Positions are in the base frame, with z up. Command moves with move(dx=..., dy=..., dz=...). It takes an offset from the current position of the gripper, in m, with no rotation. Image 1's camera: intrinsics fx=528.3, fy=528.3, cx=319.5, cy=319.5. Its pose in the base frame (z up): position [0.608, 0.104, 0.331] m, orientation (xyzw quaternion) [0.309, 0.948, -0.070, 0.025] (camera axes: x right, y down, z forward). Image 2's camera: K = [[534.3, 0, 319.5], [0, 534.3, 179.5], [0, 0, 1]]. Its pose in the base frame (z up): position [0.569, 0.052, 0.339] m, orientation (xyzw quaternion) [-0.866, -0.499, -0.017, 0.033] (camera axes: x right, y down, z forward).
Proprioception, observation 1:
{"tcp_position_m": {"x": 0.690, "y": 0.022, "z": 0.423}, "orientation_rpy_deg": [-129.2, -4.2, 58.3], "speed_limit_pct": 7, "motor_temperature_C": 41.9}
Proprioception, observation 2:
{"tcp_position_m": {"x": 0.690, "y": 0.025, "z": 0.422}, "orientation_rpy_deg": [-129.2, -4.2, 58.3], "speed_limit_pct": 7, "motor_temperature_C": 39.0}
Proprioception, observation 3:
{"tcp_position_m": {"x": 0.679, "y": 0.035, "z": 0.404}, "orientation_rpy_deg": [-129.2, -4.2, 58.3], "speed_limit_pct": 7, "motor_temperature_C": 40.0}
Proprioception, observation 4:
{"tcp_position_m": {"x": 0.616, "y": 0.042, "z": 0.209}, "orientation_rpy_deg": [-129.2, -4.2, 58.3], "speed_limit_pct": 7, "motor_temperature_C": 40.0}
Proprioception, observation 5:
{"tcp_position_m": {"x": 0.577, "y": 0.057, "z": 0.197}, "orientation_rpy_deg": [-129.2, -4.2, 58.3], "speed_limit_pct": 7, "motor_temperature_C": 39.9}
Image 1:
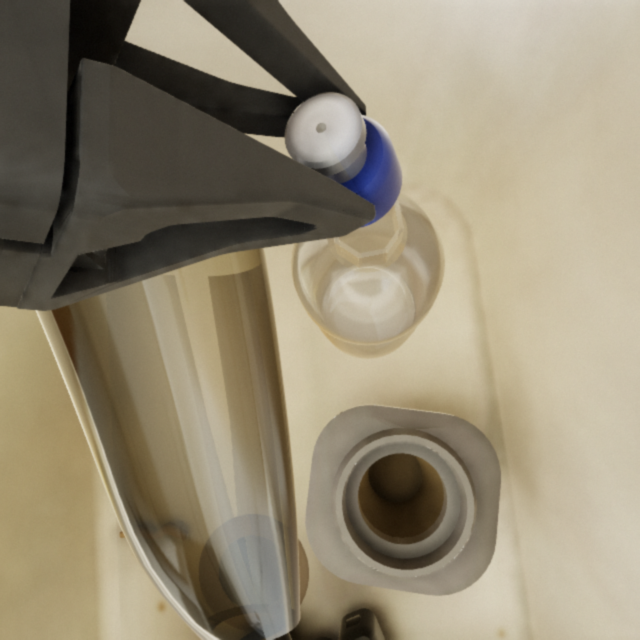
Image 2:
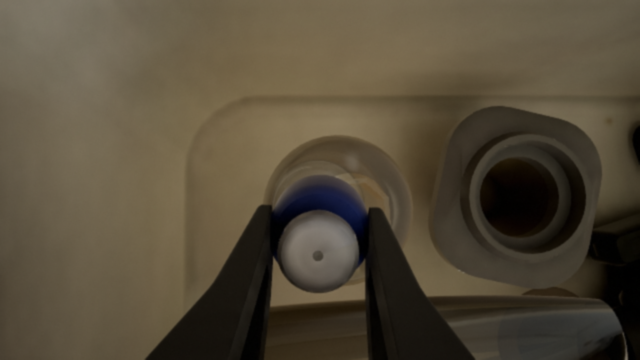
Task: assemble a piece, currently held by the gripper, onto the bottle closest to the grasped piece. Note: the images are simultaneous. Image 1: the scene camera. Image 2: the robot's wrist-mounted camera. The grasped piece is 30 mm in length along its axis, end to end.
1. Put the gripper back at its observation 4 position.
move(dx=0.039, dy=-0.015, dz=0.012)
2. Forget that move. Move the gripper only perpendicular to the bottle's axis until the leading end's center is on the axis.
move(dx=0.003, dy=0.010, dz=0.000)
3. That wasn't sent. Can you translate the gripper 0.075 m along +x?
move(dx=0.075, dy=0.000, dz=0.000)
